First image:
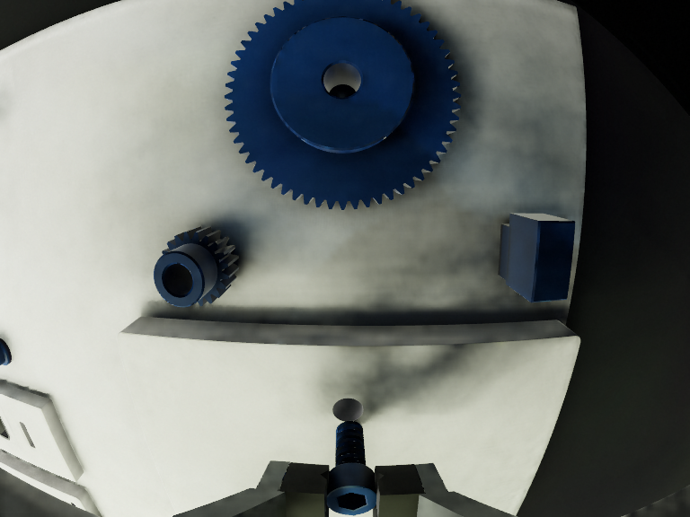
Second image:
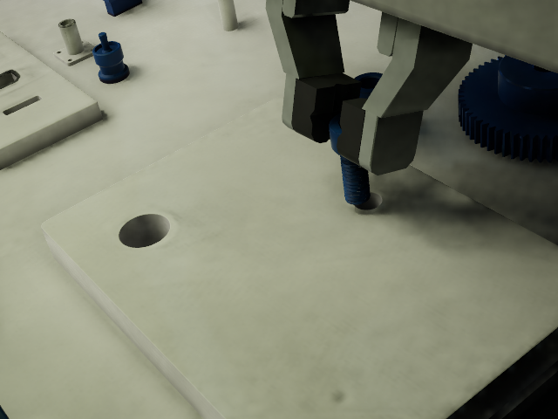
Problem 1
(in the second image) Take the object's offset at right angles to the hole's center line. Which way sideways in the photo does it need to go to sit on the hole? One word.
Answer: right
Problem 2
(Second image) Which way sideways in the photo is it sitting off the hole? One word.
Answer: left
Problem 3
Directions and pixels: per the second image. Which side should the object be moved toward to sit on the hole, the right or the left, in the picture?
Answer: right
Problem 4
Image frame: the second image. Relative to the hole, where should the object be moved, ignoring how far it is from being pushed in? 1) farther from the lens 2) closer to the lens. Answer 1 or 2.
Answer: 1
